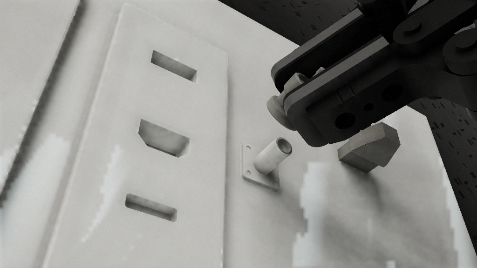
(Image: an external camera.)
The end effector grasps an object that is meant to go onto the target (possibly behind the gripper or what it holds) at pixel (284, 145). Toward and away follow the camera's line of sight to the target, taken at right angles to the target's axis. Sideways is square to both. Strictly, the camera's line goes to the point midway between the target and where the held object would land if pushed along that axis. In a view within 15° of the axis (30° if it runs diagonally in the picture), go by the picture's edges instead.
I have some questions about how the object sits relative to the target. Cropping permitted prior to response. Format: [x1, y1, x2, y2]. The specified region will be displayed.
[200, 80, 310, 190]
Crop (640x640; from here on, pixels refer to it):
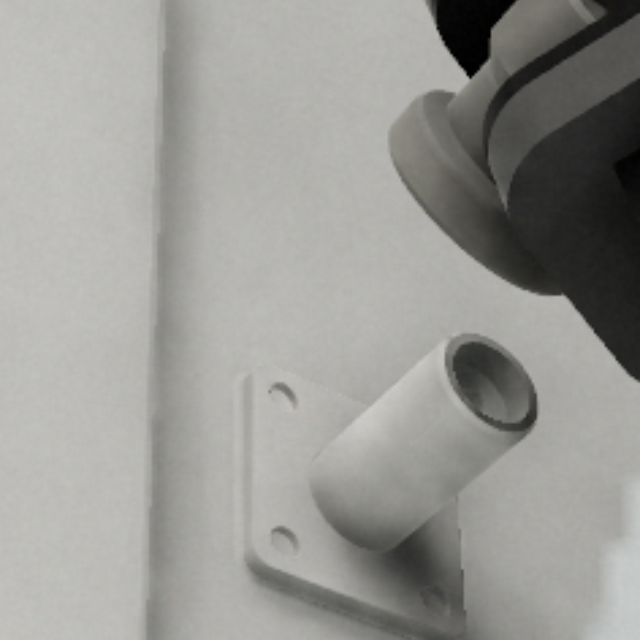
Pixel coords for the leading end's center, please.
(477, 211)
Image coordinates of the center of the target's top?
(491, 381)
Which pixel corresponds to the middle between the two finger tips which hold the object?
(632, 103)
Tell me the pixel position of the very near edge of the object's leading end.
(443, 235)
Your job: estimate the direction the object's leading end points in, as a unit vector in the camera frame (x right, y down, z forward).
[-0.62, 0.68, 0.40]
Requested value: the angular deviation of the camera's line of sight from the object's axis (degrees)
72
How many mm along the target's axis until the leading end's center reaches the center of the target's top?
13.2 mm
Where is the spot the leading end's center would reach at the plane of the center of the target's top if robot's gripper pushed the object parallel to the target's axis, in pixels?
(352, 330)
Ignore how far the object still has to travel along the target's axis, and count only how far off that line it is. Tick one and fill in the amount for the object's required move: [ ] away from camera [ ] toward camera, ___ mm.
Away from camera, 7.2 mm
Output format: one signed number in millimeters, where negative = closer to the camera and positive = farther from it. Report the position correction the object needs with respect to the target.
7.2
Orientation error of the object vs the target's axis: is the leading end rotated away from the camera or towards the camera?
towards
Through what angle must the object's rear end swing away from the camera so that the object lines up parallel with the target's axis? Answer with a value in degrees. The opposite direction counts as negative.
-15
